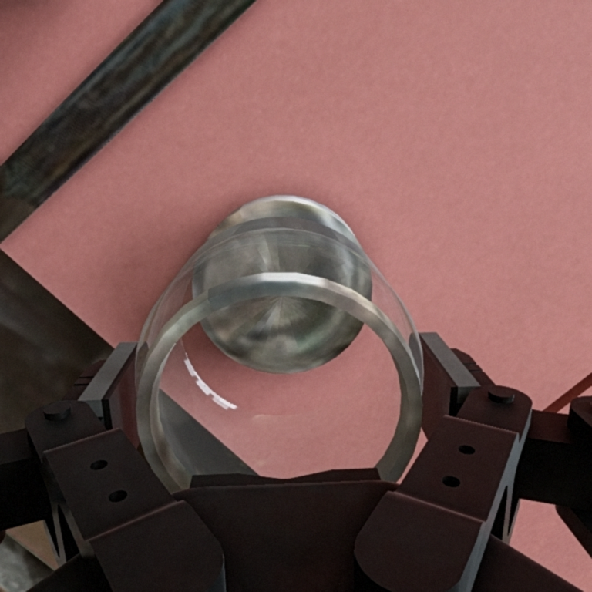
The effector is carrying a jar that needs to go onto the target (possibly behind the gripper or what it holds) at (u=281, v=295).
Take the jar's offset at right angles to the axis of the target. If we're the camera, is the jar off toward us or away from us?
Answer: away from us
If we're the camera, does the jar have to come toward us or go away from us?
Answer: toward us
